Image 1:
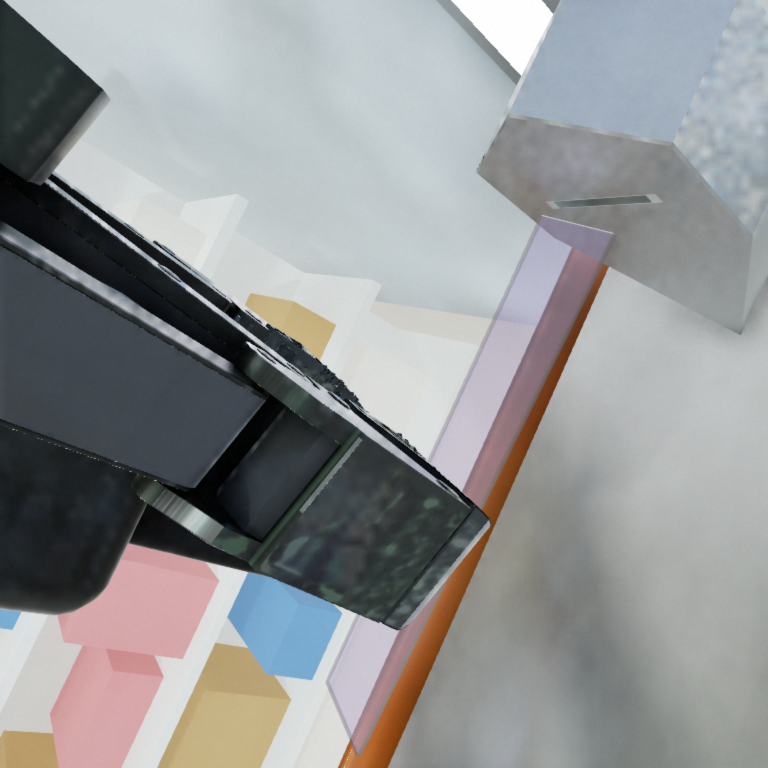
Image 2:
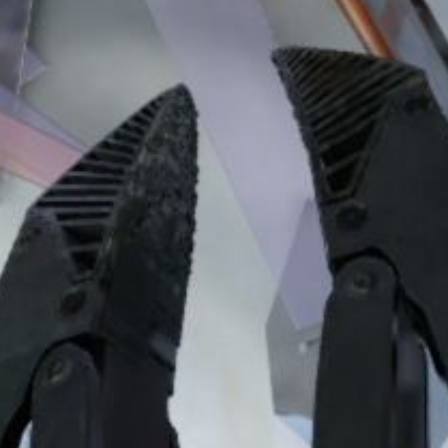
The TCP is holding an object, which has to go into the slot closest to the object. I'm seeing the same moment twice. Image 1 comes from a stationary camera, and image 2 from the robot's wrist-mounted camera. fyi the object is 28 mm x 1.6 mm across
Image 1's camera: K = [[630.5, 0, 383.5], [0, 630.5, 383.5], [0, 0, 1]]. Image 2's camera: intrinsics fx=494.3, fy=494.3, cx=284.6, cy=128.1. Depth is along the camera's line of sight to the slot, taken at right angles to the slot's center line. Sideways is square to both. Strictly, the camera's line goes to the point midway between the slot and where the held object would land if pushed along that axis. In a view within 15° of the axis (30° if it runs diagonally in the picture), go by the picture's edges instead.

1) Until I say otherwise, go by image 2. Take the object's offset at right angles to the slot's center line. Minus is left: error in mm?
1 mm
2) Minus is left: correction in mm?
-1 mm
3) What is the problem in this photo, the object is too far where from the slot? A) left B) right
B
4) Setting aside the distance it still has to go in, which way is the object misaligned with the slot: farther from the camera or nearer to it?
Nearer
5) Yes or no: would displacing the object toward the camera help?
No
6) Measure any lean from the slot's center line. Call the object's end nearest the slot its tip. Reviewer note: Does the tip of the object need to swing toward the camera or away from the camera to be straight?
The tip needs to swing 5.1° away from the camera.
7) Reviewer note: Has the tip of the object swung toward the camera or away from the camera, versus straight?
The tip has swung 5.1° toward the camera.
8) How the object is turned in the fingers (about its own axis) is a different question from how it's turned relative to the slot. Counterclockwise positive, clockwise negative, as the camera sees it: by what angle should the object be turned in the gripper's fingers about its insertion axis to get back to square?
-5.8°
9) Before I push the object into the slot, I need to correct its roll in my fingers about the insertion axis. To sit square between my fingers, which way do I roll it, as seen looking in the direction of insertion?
Clockwise
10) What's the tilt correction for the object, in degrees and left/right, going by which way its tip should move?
14.7° right
